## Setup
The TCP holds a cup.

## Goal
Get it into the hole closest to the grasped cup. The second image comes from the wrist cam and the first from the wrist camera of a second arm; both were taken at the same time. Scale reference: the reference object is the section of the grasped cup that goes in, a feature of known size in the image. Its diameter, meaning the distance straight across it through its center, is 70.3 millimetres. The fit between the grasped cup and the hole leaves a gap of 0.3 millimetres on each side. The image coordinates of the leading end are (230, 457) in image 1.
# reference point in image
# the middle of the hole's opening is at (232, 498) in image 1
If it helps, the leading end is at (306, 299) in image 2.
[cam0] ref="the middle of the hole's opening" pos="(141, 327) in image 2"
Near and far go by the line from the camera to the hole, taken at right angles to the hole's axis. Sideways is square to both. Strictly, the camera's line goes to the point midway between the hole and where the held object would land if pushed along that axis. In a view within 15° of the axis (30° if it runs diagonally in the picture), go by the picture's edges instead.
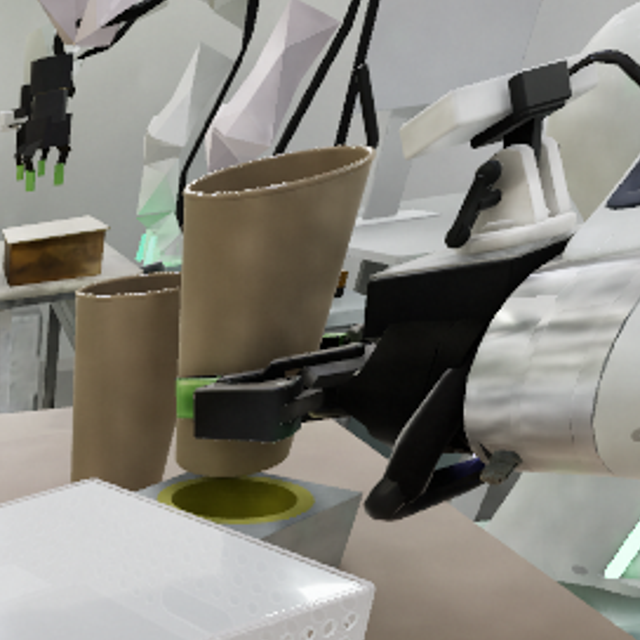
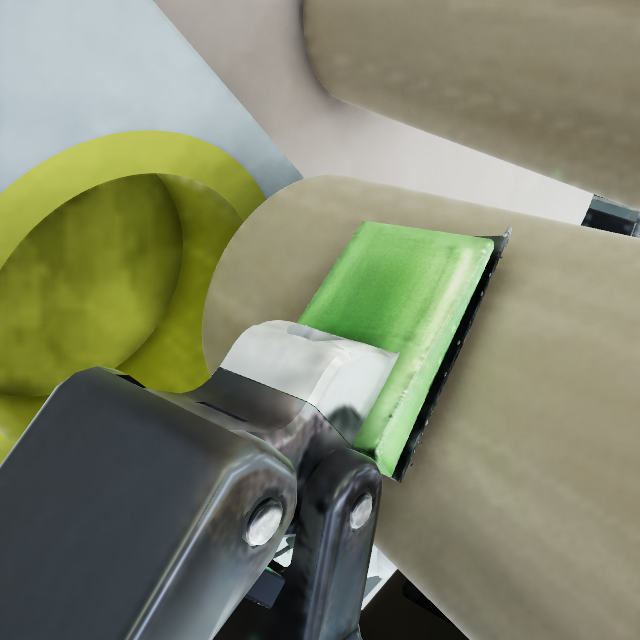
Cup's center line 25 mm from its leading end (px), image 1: (236, 419)
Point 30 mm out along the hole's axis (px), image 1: (243, 450)
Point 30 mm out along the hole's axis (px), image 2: (225, 388)
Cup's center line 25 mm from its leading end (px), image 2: (375, 336)
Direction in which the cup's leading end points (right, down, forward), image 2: [-0.67, -0.37, 0.64]
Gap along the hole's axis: 13.2 mm
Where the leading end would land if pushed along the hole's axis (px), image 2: (271, 280)
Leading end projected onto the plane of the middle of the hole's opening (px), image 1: (226, 477)
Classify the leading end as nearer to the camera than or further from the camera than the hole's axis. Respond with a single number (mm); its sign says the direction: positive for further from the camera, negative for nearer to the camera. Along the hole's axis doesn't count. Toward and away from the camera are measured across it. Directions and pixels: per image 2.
30.7
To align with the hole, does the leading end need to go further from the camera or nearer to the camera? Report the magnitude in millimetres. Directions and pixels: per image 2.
30.7 mm nearer
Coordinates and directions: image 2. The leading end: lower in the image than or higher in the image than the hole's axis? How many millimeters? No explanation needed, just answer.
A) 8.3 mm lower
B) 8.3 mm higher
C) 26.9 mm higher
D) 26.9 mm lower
C
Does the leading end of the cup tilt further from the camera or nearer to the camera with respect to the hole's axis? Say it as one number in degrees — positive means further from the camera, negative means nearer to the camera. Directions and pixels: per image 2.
6.5
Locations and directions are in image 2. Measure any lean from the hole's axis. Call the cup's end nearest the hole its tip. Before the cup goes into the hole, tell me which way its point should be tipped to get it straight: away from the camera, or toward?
Toward
